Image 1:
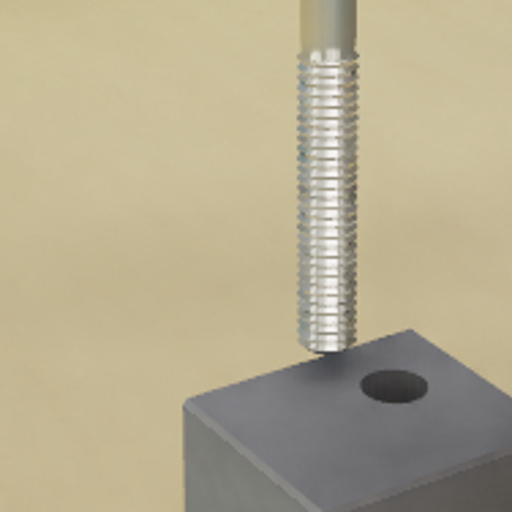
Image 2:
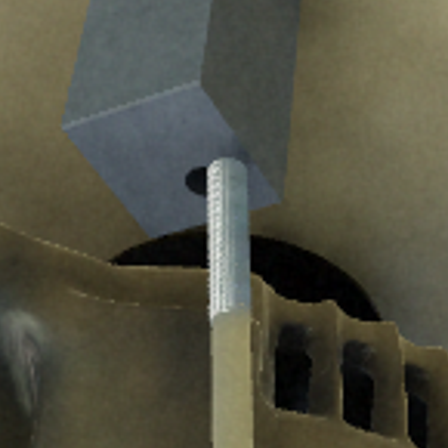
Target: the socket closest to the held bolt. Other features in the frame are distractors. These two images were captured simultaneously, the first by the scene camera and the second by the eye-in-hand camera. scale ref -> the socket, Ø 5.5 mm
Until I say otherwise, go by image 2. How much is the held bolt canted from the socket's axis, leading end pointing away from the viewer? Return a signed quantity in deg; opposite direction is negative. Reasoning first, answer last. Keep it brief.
Leading end at (227, 167)
30 mm back along its center line: (231, 362)
If it were straight, that would be at (202, 363)
The difference has a component of 2.8 px toward the viewer
At about 5.38 px/mm, that's 2.8 / 5.38 = 0.5 mm
Its tail end leans asin(0.5 / 30) = 1° that way, so its leading end points away from the viewer
Answer: 1
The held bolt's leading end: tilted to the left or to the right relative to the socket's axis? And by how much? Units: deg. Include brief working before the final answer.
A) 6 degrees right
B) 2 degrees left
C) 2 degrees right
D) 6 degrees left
Leading end at (227, 167)
30 mm back along its center line: (231, 362)
If it were straight, that would be at (202, 363)
The difference has a component of 28.4 px to the right
At about 9.05 px/mm, that's 28.4 / 9.05 = 3.1 mm
Its tail end leans asin(3.1 / 30) = 6° that way, so its leading end points to the left
Answer: D
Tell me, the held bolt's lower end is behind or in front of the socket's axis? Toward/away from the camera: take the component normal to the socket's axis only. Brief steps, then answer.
Image 2: leading end at (227, 167), socket at (206, 182)
Image 1: leading end at (326, 347), socket at (394, 386)
Let g be the gap along the axis, d the offset away from image 2's camera, and s the offset to the right in image 2
s ≈ 2.3 mm
In image 2 it looks -2.1 mm out along the axis: 0.73 g + 0.68 d - 0.01 s = -2.1
In image 1 it looks -5.6 mm across the axis (right is positive): 1.0 d - 0.07 s = -5.6
Solving: g = 2.2 mm, d = -5.4 mm
Answer: in front
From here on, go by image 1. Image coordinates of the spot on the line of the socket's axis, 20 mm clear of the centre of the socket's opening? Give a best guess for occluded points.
(404, 157)
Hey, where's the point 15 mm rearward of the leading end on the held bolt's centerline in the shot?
(327, 170)
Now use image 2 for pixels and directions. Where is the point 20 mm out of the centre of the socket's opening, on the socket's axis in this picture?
(189, 304)
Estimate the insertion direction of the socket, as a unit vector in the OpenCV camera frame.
[0.12, -0.80, 0.59]
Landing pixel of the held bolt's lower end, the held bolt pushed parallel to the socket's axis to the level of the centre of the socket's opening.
(228, 154)
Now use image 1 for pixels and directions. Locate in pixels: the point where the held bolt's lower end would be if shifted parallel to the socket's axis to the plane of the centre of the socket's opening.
(326, 371)
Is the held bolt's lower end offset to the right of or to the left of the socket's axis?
left
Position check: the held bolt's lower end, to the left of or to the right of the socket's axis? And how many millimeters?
5.5 mm left
